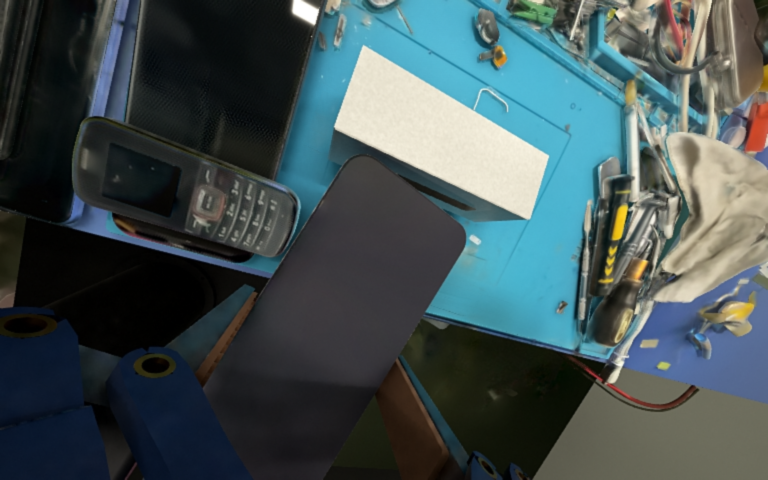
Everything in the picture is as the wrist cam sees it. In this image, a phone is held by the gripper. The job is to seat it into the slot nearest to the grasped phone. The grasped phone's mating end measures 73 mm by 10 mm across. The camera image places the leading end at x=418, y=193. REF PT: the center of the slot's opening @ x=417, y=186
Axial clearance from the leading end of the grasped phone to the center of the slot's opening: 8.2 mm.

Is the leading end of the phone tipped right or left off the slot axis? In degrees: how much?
14° right
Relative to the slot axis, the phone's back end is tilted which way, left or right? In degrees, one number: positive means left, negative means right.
+14
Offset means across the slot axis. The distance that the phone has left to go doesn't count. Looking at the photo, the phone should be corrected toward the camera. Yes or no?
No
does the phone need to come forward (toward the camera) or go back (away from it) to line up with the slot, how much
back, 16.5 mm
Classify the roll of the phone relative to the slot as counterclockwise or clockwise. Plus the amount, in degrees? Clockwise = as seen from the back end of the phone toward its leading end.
4° clockwise
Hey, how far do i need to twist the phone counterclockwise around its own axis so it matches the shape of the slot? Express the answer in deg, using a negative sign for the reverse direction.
+4
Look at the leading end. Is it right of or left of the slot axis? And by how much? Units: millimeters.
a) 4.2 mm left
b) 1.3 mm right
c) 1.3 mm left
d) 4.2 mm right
b
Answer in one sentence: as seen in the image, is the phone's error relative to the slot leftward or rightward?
Its error is rightward.
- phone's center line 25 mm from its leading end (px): x=390, y=237
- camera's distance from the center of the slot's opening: 13.5 cm
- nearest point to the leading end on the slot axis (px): x=413, y=200
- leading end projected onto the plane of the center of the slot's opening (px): x=423, y=177
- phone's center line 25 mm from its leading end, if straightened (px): x=402, y=242
